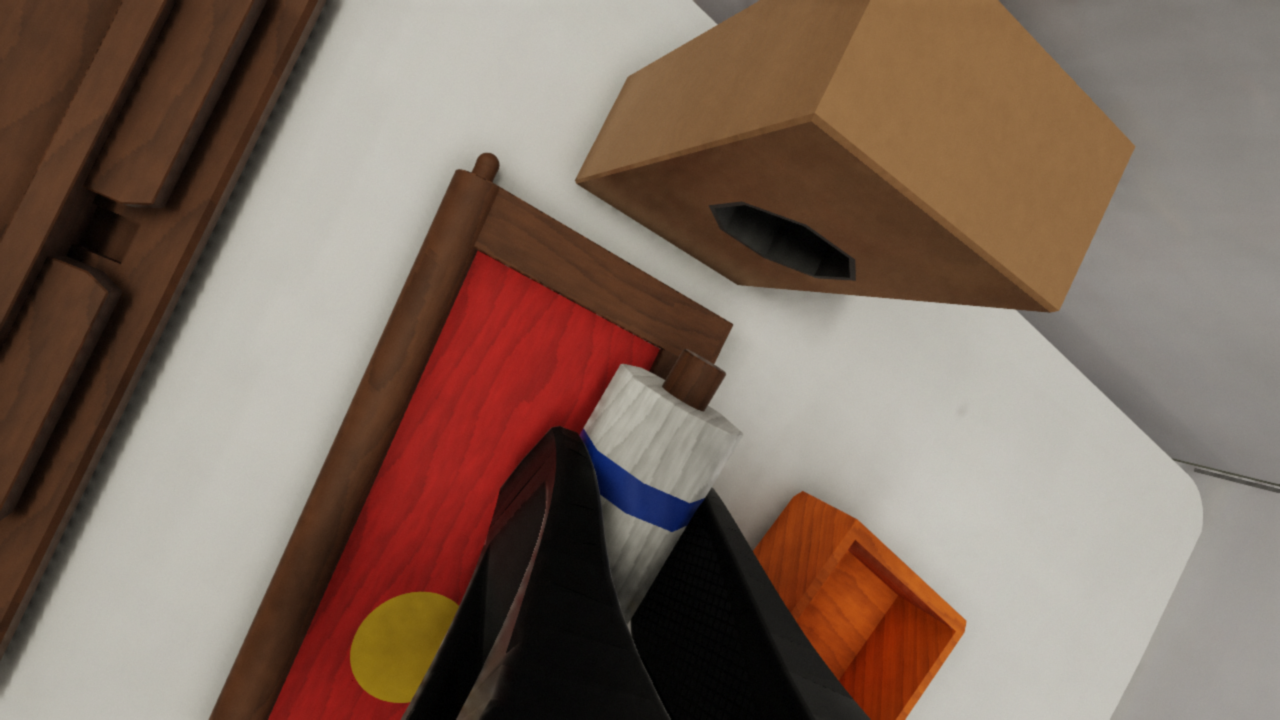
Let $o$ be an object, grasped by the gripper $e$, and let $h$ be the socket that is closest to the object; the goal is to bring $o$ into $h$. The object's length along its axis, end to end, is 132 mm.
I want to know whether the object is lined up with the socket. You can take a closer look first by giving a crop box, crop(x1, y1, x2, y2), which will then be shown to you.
crop(510, 60, 1030, 580)
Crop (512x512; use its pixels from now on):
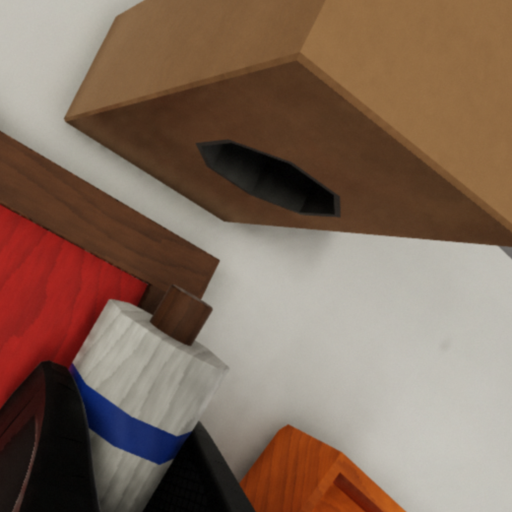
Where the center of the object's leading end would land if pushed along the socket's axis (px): (255, 168)
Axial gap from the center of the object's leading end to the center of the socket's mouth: 26.6 mm
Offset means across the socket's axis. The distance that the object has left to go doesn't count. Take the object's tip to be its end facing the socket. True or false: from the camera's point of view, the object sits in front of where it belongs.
True
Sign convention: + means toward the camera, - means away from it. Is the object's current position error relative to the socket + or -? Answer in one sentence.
The error is +.
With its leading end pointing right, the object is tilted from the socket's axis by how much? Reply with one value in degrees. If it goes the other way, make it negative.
5
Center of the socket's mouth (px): (268, 180)
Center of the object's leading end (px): (192, 296)
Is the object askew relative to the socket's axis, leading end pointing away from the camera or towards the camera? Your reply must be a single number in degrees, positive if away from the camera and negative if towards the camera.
-9
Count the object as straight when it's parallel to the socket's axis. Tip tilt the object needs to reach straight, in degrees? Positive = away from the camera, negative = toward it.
+9°
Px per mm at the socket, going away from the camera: 1.5
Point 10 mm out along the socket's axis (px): (245, 226)
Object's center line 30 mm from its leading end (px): (111, 432)
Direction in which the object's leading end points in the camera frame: [0.50, -0.86, -0.11]
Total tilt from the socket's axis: 10 deg
